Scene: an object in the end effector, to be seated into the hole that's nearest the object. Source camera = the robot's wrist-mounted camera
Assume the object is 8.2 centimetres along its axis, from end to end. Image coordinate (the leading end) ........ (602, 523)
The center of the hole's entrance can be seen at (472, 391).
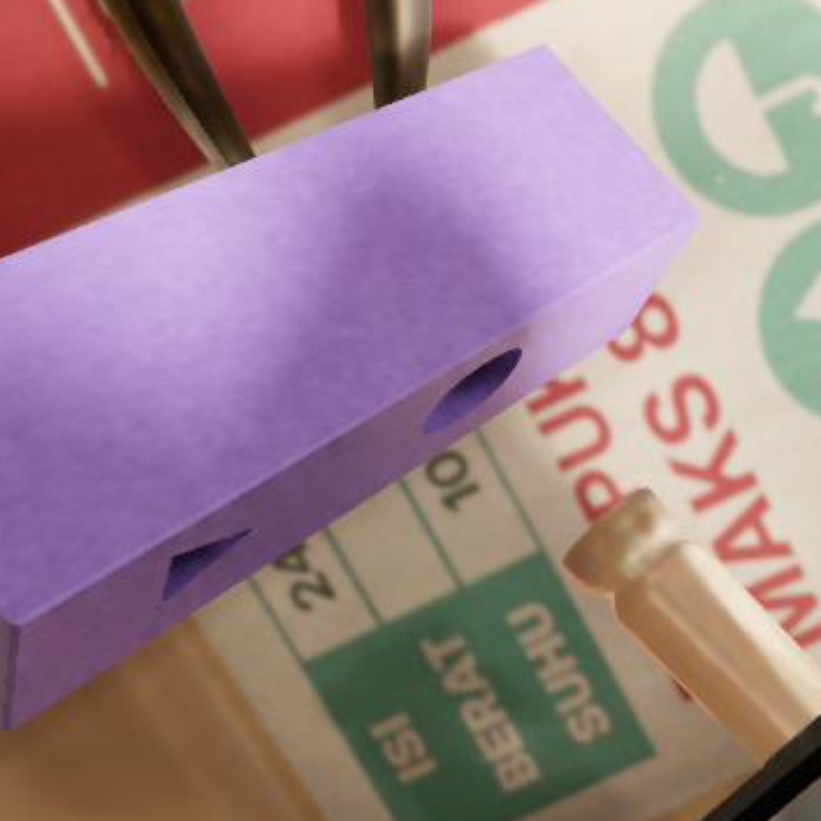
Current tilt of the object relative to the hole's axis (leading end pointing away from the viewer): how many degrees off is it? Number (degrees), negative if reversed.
0

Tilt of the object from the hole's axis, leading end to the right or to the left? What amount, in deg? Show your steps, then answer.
Leading end at (602, 523)
30 mm back along its center line: (767, 693)
If it were straight, that would be at (768, 692)
The difference has a component of 0.9 px to the left
At about 7.65 px/mm, that's 0.9 / 7.65 = 0.1 mm
Its back end leans asin(0.1 / 30) = 0° that way
So: 0°
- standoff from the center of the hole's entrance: 21.4 mm
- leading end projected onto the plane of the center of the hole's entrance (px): (476, 396)
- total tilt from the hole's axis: 0°
